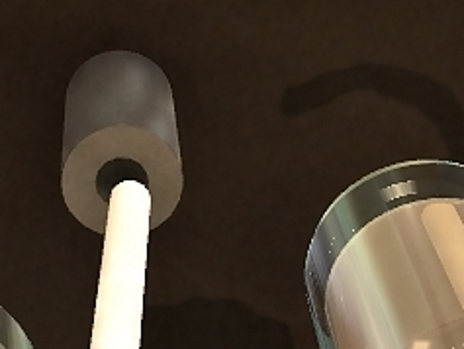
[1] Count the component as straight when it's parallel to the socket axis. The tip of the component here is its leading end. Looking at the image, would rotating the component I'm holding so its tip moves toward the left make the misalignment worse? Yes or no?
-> No

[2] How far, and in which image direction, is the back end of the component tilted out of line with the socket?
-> 4° to the left

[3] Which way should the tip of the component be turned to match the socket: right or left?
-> Left

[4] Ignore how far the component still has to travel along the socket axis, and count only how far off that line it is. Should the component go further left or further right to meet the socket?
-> left

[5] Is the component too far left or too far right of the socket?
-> right

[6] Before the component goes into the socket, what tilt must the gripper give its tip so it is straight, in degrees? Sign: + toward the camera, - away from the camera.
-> -2°

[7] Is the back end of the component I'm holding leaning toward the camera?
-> No.

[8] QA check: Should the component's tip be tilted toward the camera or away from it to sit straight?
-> The tip should be tilted 2° away from the camera.
